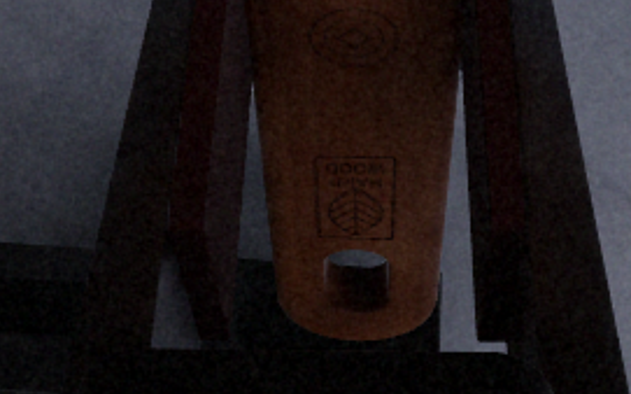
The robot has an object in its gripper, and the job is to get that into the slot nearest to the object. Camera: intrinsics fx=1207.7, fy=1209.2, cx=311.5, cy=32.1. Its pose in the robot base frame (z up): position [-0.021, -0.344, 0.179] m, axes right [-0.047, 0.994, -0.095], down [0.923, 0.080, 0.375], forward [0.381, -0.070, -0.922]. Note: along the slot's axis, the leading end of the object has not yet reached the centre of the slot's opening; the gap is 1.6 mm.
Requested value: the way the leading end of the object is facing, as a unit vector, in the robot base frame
[0.88, 0.03, -0.46]

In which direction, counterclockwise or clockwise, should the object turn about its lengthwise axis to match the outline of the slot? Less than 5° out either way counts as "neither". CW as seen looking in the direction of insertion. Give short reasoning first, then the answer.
Across its leading end, its midline runs from (321, 322) to (393, 323)
Matched to the slot, that would run from (321, 320) to (393, 325)
So it's rolled about 3° counterclockwise
Answer: neither

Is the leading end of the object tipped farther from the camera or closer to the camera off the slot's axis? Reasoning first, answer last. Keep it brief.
If it were straight, the object would be seen about 23° from end-on
It's seen about 27° from end-on
Its tail end leans 27 - 23 = 4° farther from the camera, so its leading end points closer to the camera
Answer: closer

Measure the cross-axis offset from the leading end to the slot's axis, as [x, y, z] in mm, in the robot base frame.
[0.4, -6.9, 0.4]

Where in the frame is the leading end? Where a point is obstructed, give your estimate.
(357, 323)

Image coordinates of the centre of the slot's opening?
(315, 326)

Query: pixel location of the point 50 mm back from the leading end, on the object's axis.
(355, 149)

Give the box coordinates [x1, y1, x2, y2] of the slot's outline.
[233, 293, 396, 360]

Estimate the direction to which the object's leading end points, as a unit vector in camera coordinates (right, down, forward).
[0.03, 0.65, 0.76]

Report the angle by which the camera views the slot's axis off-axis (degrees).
23°

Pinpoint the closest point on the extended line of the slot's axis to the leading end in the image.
(315, 322)

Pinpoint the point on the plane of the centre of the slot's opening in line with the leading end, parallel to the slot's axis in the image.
(357, 326)

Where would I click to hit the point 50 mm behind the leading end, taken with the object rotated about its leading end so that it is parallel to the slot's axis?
(355, 172)

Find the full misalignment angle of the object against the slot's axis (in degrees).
4°
